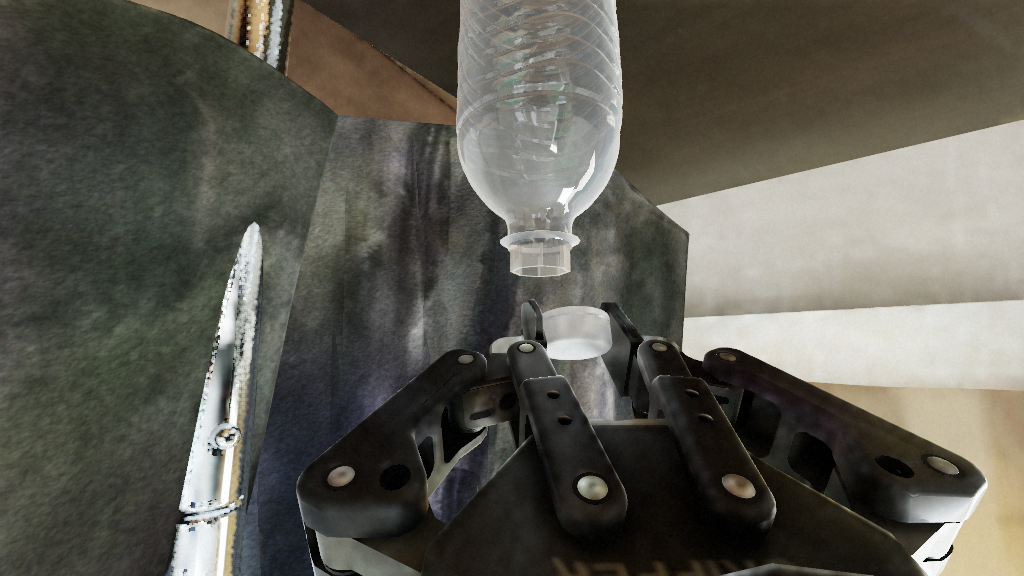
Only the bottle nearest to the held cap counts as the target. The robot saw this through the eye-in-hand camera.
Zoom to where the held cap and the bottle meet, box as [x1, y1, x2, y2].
[490, 200, 680, 390]
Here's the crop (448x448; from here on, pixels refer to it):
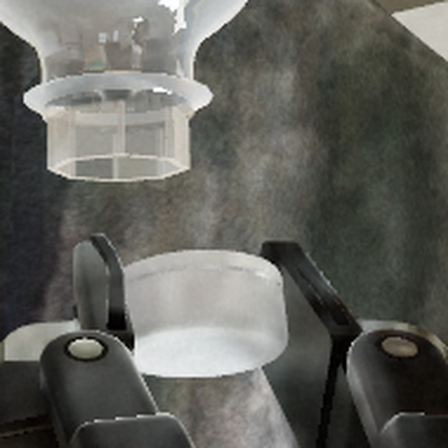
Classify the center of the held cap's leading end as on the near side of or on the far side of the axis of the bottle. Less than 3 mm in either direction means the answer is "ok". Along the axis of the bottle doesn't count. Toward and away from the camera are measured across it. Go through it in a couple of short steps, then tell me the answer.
Leading end at [193, 284], bottle at [119, 169]
Gap along the axis ≈ 18.7 mm
Pushed straight on, it lands at [191, 174]
Its miss has a component of 6.8 px to the far side
Scale that way ≈ 1.15 px/mm
Offset = 6.8 / 1.15 = 5.9 mm
Answer: Far side
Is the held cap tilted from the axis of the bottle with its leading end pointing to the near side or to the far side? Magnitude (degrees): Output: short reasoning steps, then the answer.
If it were straight, the held cap would be seen about 86° from end-on
It's seen about 68° from end-on
Its rear end leans 86 - 68 = 18° to the near side, so its leading end points to the far side
Answer: Far side, 18°
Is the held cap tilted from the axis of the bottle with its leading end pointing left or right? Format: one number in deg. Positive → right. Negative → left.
-2
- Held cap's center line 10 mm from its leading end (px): [198, 341]
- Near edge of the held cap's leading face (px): [195, 249]
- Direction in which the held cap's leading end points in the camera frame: [-0.01, -0.89, 0.45]
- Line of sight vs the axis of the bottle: 79°
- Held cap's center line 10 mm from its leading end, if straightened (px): [195, 344]
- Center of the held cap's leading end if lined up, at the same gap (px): [120, 282]
